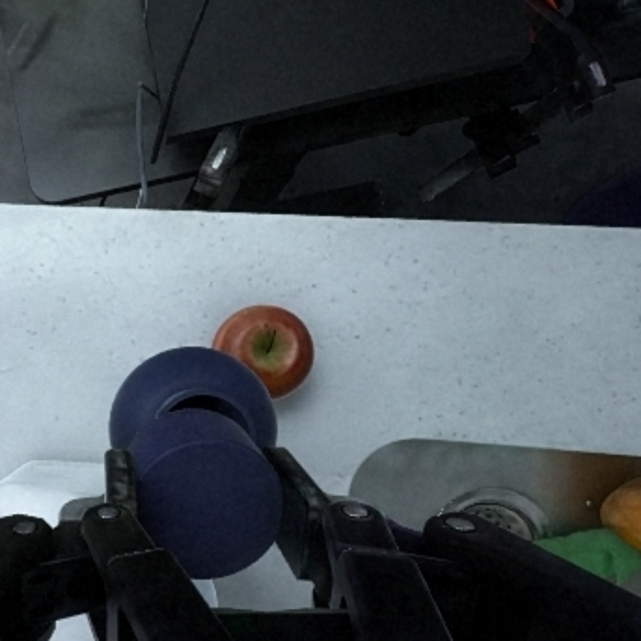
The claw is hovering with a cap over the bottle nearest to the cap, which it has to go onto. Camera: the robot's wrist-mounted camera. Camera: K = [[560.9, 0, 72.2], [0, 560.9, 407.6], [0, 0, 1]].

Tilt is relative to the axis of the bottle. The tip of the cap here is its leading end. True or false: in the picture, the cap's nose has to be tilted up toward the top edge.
False
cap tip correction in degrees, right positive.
4.7
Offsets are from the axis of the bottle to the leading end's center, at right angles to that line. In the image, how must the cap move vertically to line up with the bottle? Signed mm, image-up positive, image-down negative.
+7.3 mm
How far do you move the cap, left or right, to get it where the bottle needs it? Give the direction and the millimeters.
7.0 mm right
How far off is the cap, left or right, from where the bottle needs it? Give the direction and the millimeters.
7.0 mm left
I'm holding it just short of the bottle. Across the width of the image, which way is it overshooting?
To the left.
